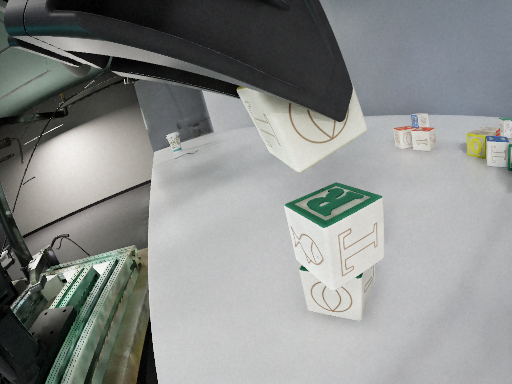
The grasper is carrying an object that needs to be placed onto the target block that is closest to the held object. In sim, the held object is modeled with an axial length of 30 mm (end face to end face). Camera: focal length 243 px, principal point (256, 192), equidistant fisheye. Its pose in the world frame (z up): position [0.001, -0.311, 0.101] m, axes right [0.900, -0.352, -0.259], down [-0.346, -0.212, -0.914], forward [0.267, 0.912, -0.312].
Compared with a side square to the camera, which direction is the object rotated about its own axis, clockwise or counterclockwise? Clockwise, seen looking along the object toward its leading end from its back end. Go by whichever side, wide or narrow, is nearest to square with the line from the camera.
counterclockwise

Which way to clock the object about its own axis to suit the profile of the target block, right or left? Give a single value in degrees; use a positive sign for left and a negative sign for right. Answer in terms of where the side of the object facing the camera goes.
-9

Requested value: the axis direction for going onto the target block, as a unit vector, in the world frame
[0.00, 0.00, -1.00]

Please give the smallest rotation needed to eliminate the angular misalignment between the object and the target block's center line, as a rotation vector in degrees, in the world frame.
[-5, 15, 0]

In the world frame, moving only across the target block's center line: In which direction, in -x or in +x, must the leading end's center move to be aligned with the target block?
+x

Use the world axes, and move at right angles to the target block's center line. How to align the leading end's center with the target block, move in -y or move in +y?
-y

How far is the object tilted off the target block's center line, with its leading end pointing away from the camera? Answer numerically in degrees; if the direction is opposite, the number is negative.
13

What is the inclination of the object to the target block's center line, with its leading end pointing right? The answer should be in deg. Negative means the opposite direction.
10

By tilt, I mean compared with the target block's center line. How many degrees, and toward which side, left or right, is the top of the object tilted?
10 degrees, left
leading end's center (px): (315, 142)
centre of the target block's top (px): (331, 199)
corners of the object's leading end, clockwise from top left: (269, 153), (325, 120), (369, 131), (299, 175)
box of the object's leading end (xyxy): [269, 120, 369, 175]
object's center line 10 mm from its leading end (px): (305, 119)
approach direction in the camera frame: [0.26, 0.91, 0.31]
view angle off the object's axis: 67 degrees
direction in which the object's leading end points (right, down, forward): [0.45, 0.77, 0.45]
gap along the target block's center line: 24 mm
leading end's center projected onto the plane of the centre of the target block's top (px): (326, 199)
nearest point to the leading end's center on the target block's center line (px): (320, 142)
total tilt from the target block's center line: 16 degrees
